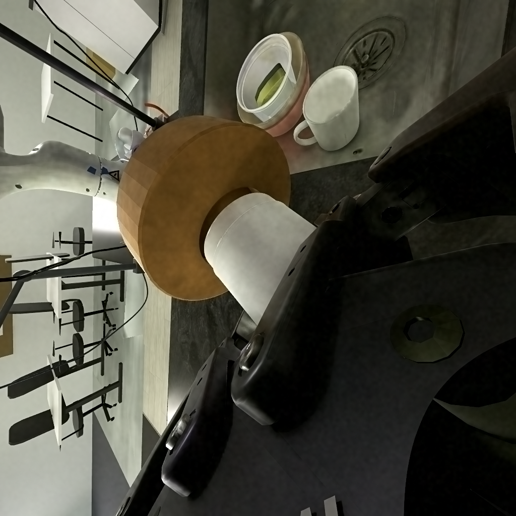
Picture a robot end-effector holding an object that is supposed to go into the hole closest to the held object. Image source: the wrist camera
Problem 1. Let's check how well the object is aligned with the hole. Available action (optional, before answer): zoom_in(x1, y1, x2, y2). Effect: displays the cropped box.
zoom_in(160, 150, 350, 340)
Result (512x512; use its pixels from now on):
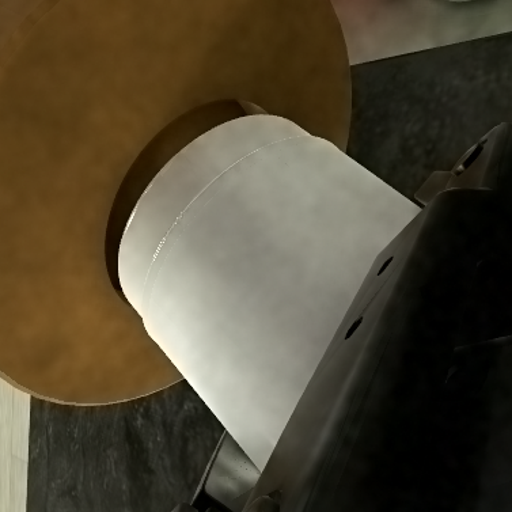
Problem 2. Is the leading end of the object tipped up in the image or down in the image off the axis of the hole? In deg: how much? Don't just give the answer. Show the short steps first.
Leading end at (220, 222)
30 mm back along its center line: (290, 288)
If it were straight, that would be at (298, 273)
The difference has a component of 17.1 px down in the image
At about 3.86 px/mm, that's 17.1 / 3.86 = 4.4 mm
Its tail end leans asin(4.4 / 30) = 8° that way, so its leading end points up in the image
Final answer: up, 8°
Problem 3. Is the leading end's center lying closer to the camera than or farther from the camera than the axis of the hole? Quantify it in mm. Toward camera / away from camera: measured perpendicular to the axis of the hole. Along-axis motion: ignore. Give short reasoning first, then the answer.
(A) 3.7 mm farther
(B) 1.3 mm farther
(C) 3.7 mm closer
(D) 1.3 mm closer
Leading end at (220, 222), hole at (210, 219)
Gap along the axis ≈ 6.7 mm
Pushed straight in, it lands at (205, 212)
Its miss has a component of 8.0 px closer to the camera
Scale that way ≈ 2.16 px/mm
Offset = 8.0 / 2.16 = 3.7 mm
Final answer: C
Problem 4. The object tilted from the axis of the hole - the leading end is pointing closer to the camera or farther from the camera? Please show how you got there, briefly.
Leading end at (220, 222)
30 mm back along its center line: (290, 288)
If it were straight, that would be at (298, 273)
The difference has a component of 3.2 px farther from the camera
At about 1.68 px/mm, that's 3.2 / 1.68 = 1.9 mm
Its tail end leans asin(1.9 / 30) = 4° that way, so its leading end points closer to the camera
Final answer: closer
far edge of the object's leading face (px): (265, 251)
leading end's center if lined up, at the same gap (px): (225, 229)
